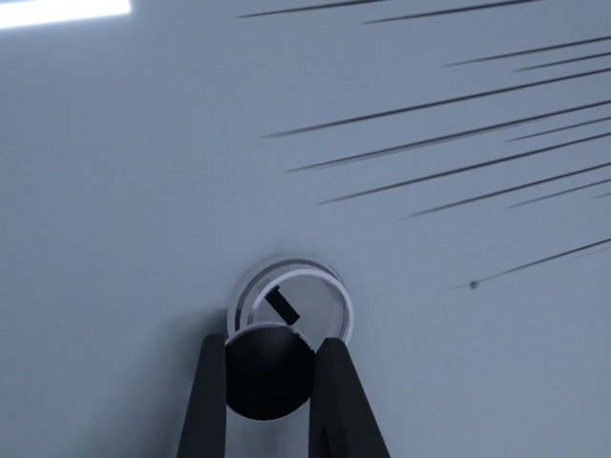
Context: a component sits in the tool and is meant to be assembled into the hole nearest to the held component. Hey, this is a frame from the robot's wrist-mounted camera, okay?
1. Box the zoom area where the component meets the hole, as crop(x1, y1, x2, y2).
crop(80, 108, 430, 458)
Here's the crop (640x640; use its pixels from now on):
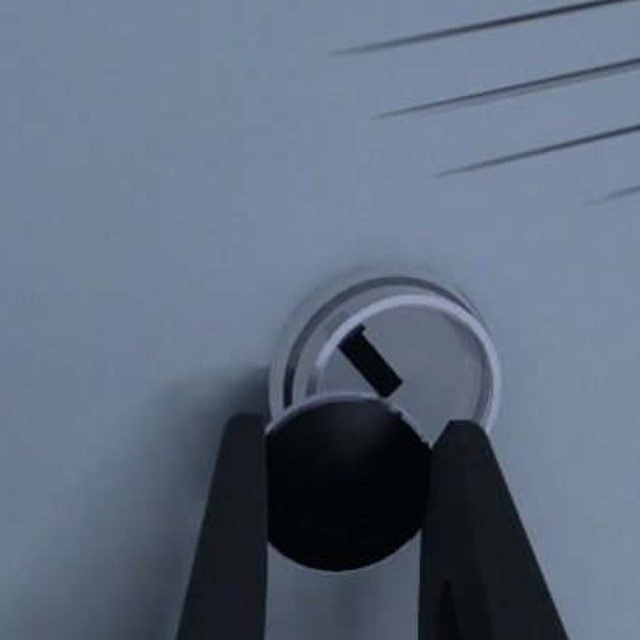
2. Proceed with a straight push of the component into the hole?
Not yet. Swing the component's tail end 12.3° right and 2.7° up in the image, pivoting on its leading end. Move the component 13.2 mm right and 3.0 mm up in the image. Then guide it straight in.
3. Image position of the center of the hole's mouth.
[406, 397]
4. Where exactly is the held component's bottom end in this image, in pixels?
[339, 475]
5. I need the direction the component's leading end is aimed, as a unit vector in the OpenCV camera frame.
[-0.17, -0.21, 0.96]
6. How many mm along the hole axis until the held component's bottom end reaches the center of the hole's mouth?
13.6 mm
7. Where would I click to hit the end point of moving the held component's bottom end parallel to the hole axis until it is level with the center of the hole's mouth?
[301, 435]
